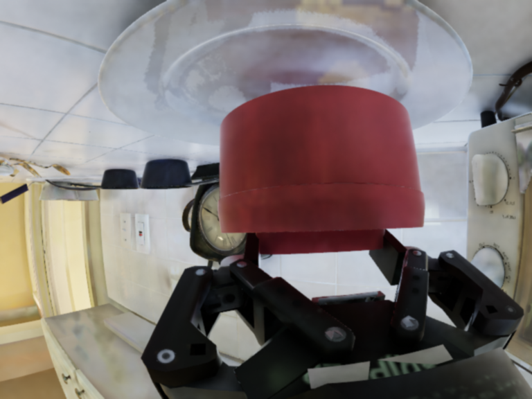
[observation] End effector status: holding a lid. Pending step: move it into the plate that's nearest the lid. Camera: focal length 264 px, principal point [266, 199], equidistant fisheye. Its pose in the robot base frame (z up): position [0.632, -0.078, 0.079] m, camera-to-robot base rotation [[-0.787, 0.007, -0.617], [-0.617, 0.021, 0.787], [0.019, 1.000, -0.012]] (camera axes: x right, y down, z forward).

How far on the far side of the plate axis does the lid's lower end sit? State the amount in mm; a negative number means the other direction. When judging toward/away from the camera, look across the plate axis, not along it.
10.9

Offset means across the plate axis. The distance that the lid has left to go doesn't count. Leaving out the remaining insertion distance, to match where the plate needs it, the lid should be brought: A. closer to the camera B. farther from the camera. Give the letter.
A

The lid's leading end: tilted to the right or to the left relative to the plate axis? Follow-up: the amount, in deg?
1 degree left

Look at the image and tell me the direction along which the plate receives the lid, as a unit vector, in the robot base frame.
[0.00, 0.00, -1.00]

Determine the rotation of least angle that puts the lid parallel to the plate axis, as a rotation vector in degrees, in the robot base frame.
[-5, -3, 0]

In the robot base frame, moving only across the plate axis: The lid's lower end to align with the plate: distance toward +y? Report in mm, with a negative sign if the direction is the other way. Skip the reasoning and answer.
4.8

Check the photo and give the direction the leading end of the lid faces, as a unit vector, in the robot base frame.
[-0.05, 0.08, -1.00]

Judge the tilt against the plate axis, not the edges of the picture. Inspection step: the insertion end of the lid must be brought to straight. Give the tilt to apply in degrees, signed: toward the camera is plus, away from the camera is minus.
5°
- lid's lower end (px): [315, 132]
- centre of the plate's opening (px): [286, 111]
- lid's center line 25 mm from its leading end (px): [317, 170]
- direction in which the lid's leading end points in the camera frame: [-0.02, -0.99, 0.11]
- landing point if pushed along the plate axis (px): [314, 116]
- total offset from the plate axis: 20.2 mm
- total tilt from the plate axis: 6 degrees
